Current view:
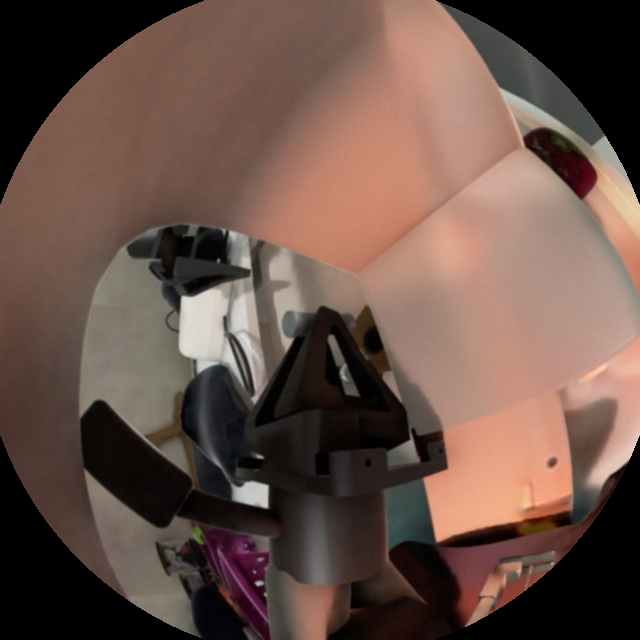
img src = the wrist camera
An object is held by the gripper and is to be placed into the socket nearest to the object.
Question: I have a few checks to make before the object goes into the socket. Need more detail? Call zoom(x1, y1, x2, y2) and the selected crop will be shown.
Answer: zoom(240, 230, 410, 400)
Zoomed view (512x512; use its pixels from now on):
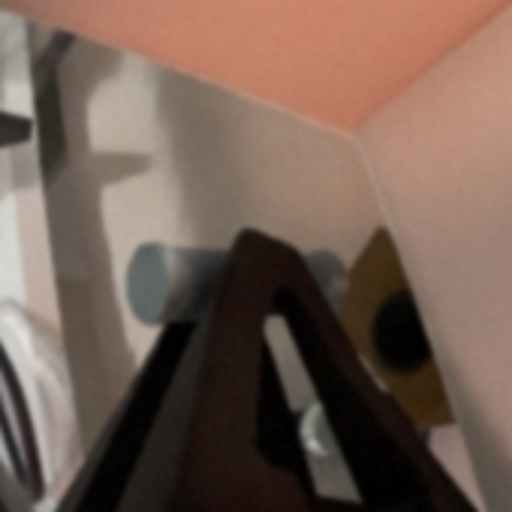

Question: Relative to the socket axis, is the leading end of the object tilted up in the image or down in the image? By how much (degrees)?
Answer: up, 5°

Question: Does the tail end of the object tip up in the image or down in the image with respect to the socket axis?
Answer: down

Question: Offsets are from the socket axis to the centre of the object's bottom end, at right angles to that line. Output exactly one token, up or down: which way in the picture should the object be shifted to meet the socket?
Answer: down

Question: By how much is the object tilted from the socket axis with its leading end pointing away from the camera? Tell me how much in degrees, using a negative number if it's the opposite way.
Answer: 1

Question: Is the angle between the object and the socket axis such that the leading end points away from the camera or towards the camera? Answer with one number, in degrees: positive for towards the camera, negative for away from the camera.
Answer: -1

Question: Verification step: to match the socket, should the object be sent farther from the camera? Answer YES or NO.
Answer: NO

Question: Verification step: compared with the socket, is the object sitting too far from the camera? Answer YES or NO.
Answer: YES

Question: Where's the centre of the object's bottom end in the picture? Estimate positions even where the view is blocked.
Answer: [323, 283]

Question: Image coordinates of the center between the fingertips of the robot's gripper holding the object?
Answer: [243, 259]

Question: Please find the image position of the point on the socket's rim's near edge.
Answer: [432, 335]

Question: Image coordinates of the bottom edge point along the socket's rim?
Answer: [399, 368]

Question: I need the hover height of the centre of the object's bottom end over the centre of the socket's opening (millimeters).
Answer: 31.0 mm

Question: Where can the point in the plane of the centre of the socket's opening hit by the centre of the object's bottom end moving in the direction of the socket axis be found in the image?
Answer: [400, 293]

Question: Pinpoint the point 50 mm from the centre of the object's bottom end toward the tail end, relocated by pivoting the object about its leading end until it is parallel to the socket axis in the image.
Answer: [146, 262]

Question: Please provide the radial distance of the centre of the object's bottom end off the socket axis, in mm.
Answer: 10.8 mm
